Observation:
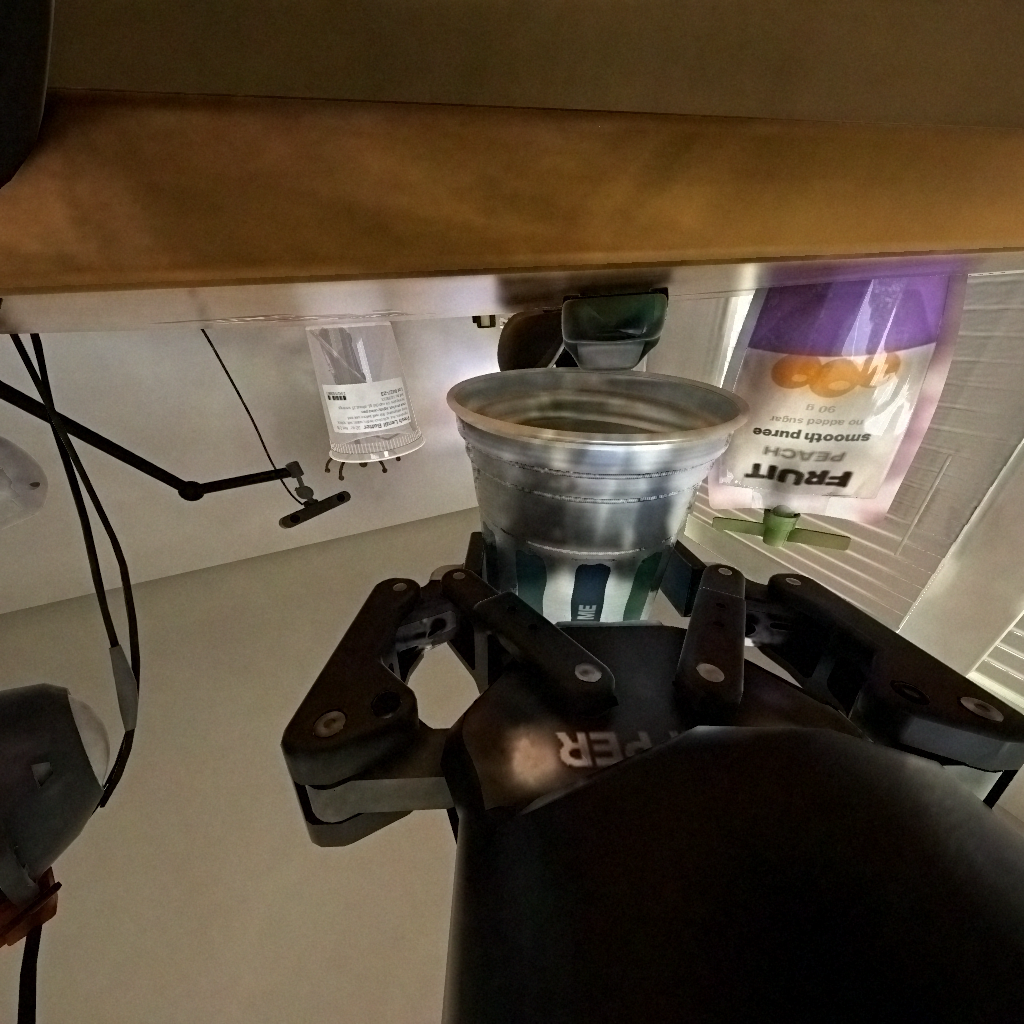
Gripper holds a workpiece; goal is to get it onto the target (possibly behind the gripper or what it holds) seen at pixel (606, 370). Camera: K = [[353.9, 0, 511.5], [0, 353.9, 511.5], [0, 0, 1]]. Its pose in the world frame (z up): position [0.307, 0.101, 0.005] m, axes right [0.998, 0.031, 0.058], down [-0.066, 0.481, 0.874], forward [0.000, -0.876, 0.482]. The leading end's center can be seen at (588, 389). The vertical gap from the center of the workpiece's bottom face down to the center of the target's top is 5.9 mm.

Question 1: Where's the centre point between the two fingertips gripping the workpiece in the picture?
(564, 542)

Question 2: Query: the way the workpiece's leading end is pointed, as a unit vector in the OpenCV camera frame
[0.00, -0.86, -0.51]

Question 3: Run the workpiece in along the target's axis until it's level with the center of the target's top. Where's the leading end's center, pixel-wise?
(589, 370)

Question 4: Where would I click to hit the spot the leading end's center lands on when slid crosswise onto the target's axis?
(605, 388)

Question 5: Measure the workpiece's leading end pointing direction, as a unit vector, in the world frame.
[0.06, 0.04, -1.00]

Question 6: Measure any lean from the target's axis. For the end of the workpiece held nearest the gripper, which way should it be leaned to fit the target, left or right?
right

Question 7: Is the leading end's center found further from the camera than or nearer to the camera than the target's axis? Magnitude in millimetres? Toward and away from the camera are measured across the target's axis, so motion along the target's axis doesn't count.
Unclear from this view: probably between 2.0 mm nearer and 8.0 mm further. I'd look again from closer, or from another side.

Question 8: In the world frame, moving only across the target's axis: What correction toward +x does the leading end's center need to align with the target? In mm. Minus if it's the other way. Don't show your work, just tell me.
5.3

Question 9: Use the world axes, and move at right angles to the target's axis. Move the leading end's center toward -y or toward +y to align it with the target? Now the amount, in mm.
+y, 1.6 mm

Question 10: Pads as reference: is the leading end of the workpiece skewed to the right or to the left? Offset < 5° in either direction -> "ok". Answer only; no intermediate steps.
ok

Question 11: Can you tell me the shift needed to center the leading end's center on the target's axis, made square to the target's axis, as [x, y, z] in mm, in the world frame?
[5.3, 1.6, 0.0]

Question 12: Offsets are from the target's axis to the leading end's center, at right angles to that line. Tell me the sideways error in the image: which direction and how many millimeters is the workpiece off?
Left, 5.5 mm

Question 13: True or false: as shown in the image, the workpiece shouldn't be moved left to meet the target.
True

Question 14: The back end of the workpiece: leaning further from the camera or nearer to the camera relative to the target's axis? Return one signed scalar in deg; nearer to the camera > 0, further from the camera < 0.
-1

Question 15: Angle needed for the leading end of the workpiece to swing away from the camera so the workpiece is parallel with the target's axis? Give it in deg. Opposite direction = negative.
1
